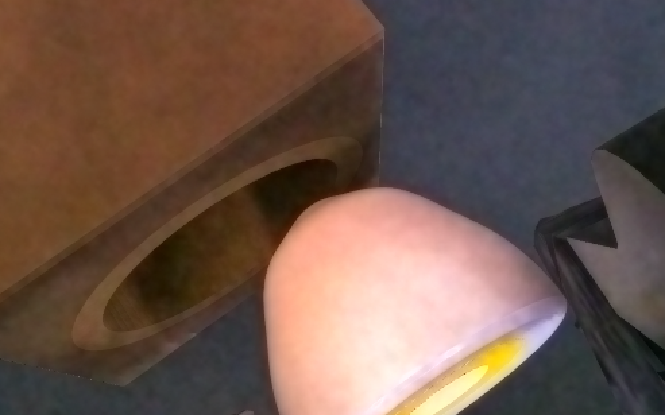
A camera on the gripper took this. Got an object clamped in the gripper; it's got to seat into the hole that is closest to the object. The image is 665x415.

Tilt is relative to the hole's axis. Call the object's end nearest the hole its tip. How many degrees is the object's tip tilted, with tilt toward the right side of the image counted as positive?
2°
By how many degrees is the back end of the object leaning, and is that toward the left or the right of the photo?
2°, toward the left.
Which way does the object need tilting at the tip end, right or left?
Left
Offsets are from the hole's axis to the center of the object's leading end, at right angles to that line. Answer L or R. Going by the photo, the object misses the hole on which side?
R
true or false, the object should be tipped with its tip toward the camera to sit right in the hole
true
